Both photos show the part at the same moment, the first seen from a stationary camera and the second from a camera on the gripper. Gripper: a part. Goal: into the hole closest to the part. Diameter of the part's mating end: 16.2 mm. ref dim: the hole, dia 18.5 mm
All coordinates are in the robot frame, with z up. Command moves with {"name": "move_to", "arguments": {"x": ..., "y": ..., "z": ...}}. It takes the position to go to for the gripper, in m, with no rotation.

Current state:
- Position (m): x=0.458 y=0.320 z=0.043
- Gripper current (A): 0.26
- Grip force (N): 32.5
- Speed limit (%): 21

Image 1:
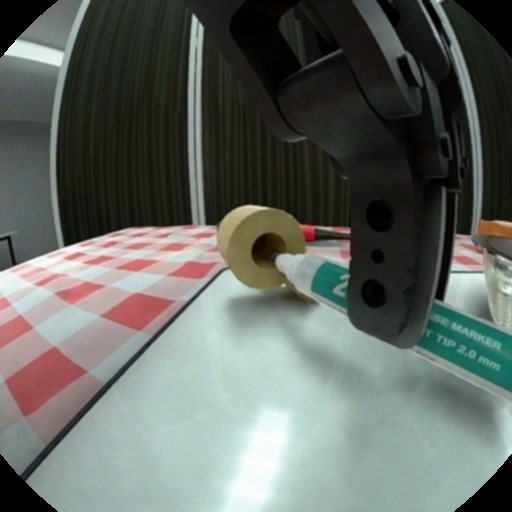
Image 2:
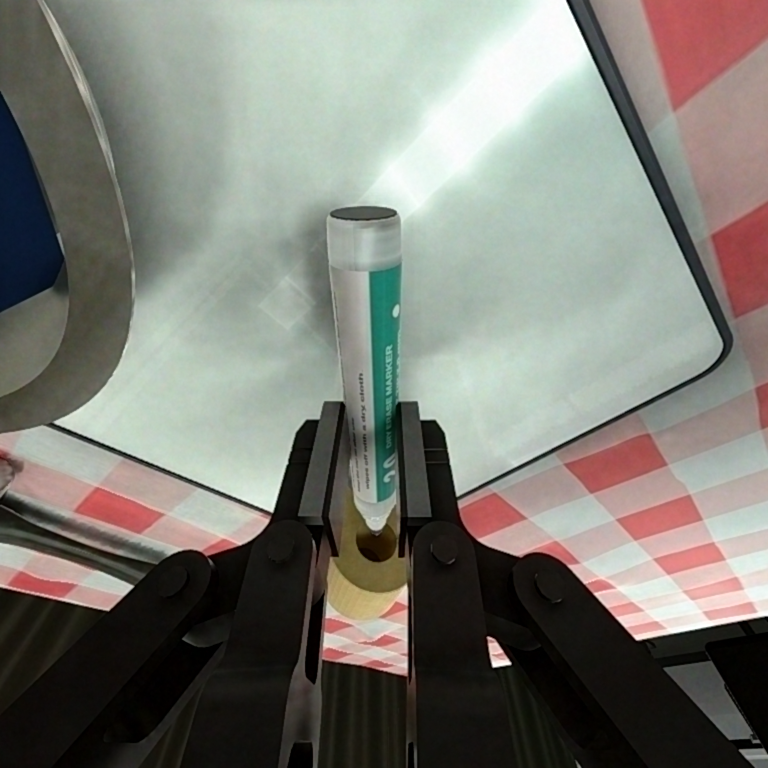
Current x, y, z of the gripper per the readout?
x=0.458 y=0.320 z=0.043

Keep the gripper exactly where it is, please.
{"name": "move_to", "arguments": {"x": 0.458, "y": 0.320, "z": 0.043}}
